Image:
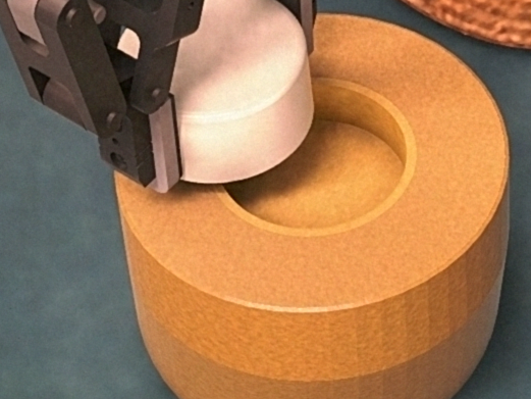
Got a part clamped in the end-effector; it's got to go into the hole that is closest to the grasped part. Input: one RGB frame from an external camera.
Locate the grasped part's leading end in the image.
[220, 114]

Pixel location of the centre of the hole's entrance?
[311, 155]

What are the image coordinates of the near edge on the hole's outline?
[319, 228]

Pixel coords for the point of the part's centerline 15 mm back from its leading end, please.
[214, 78]

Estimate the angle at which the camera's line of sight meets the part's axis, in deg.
44.5

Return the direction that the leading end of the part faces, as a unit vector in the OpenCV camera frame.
[0.04, 0.67, 0.74]

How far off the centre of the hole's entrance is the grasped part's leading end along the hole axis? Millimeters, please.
10.6 mm

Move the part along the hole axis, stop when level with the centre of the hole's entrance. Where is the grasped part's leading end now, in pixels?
[222, 138]

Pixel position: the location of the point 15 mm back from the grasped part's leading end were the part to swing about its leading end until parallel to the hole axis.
[216, 79]

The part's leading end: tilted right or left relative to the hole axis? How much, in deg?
1.6° right

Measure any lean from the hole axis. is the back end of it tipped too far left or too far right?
left

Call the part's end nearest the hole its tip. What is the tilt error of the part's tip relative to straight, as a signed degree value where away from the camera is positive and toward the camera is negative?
-2.5°

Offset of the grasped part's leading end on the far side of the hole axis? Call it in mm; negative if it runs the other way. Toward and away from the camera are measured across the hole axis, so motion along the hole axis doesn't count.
9.6

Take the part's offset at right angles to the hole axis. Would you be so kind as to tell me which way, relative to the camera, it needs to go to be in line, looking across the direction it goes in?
Toward the camera

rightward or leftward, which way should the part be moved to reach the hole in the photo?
rightward

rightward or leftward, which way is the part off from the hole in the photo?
leftward
